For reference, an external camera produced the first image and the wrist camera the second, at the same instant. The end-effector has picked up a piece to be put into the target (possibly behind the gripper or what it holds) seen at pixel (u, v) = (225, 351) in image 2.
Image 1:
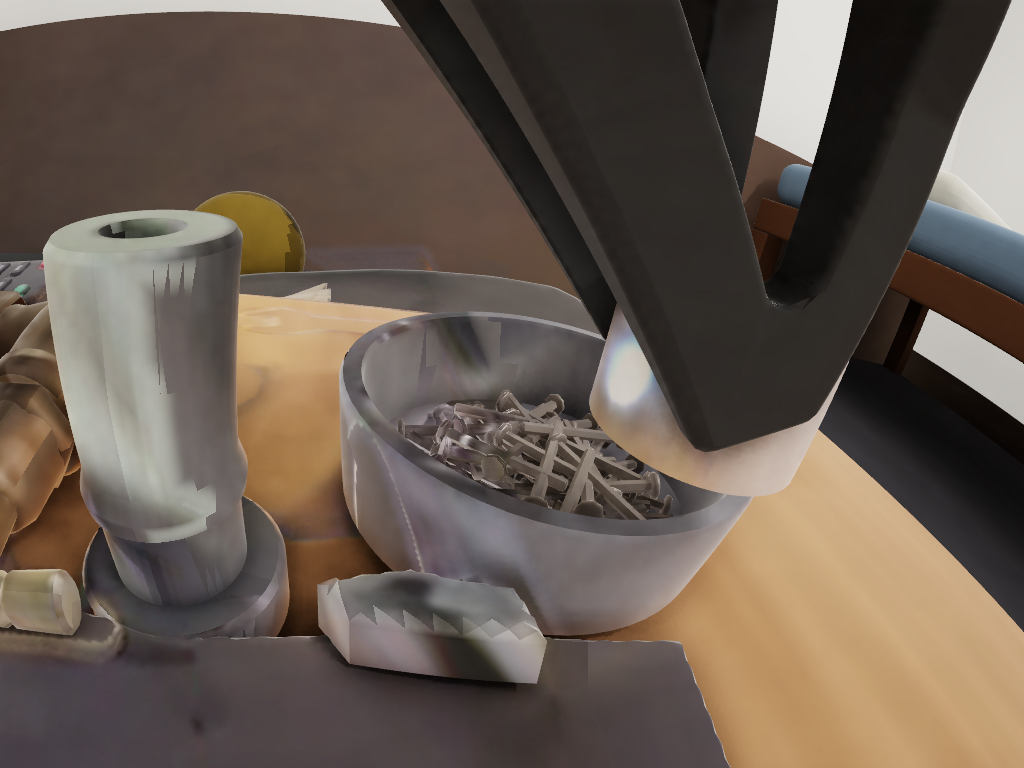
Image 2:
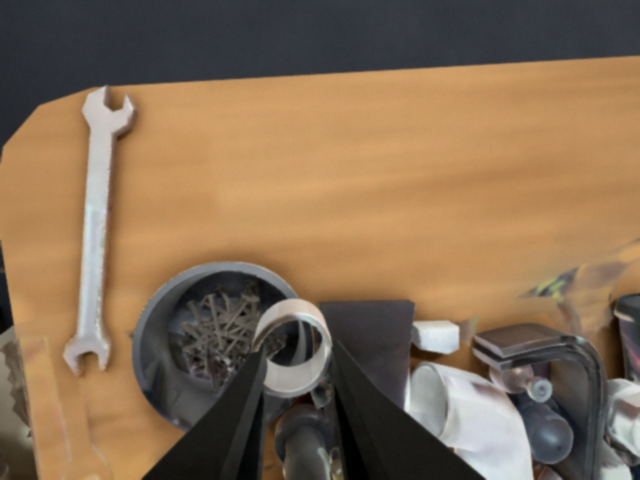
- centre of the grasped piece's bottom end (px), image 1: (694, 430)
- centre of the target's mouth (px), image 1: (559, 389)
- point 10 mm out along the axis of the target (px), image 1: (574, 338)
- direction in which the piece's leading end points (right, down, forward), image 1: [-0.20, 0.88, 0.43]
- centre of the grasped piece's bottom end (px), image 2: (291, 334)
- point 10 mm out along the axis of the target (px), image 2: (219, 362)
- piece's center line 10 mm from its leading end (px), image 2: (291, 344)
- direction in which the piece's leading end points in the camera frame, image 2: [-0.10, -0.04, 0.99]
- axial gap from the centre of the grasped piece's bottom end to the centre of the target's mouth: 11 mm
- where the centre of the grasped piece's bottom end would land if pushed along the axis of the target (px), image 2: (291, 325)
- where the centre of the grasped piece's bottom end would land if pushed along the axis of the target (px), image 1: (665, 492)
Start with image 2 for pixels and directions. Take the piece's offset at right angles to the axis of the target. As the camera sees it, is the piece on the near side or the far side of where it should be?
the near side
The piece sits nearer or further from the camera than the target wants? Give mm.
Nearer, 18 mm.
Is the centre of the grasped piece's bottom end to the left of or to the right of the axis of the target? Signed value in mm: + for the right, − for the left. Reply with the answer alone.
24
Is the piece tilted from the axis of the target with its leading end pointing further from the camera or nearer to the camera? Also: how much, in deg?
1 degree nearer
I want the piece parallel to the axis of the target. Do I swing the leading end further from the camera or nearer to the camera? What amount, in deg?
1 degree further
